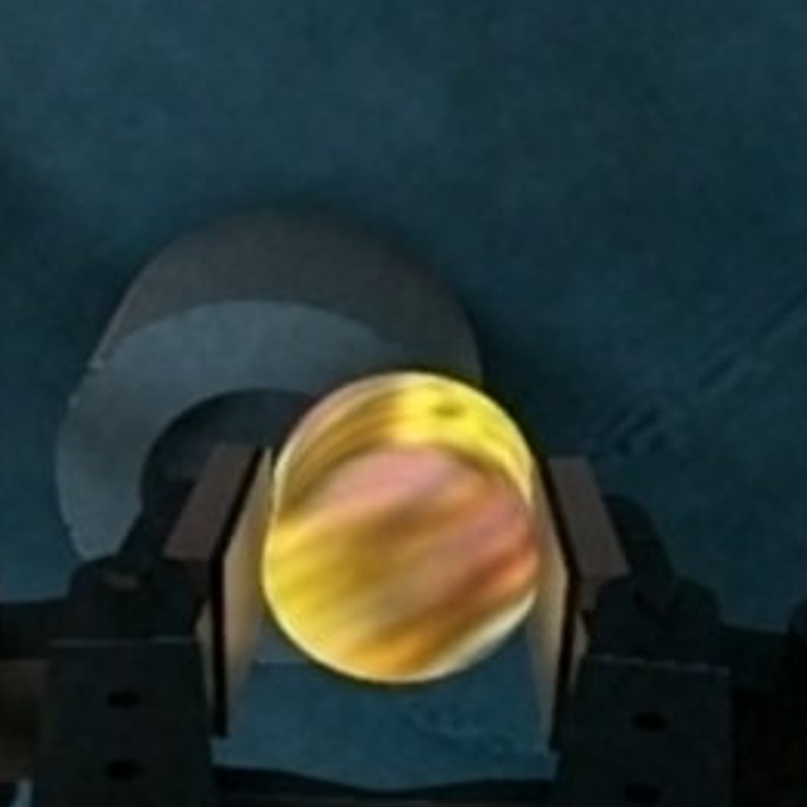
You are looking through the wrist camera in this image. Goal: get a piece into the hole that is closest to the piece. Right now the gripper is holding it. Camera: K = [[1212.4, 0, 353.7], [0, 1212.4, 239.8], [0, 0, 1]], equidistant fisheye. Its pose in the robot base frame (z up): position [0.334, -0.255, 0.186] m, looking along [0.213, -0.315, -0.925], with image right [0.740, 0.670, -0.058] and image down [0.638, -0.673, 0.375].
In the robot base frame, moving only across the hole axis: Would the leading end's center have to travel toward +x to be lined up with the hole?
No
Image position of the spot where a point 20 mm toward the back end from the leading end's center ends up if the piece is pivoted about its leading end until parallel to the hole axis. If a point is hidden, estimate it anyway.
(399, 580)
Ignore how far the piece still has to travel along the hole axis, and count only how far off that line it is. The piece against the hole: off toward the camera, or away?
toward the camera
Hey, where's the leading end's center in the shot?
(403, 488)
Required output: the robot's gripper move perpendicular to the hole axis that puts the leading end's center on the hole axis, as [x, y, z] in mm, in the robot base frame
[-7.1, -22.5, 0.0]
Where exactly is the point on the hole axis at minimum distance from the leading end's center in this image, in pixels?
(256, 553)
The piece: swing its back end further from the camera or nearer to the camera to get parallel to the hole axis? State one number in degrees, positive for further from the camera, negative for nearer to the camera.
+5
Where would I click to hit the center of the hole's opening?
(267, 501)
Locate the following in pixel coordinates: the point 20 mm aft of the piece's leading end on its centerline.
(398, 567)
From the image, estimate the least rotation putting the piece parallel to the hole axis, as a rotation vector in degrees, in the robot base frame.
[4, 4, 0]
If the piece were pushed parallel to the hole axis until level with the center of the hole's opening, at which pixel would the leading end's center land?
(405, 438)
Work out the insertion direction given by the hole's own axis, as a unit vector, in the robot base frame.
[0.00, 0.00, -1.00]
